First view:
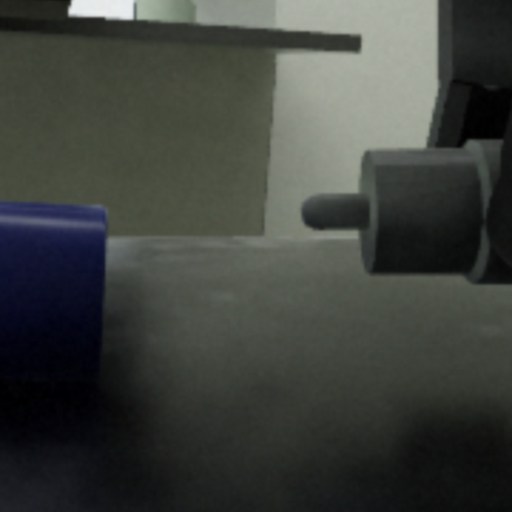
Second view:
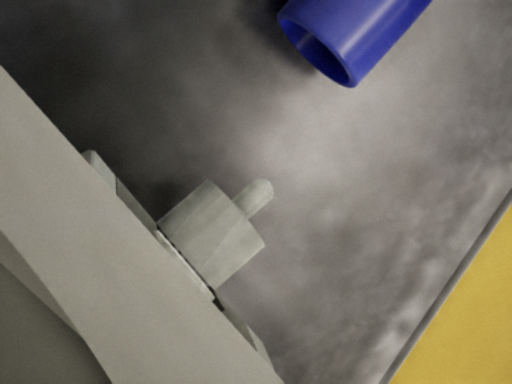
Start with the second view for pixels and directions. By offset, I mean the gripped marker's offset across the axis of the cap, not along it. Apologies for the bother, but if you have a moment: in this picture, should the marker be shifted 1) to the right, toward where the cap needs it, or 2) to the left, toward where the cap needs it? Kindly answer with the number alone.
2
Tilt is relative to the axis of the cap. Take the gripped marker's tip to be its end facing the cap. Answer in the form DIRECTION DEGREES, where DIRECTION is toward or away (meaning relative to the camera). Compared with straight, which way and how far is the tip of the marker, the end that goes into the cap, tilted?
away 9
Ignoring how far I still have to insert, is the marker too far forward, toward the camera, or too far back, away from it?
It's too far forward.
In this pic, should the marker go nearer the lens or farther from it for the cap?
Farther
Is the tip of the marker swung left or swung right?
It's swung right.
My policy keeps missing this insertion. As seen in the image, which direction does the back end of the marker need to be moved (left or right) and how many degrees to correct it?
Right, 7 degrees
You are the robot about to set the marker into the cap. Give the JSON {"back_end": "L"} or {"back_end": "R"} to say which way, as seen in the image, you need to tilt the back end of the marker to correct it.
{"back_end": "R"}
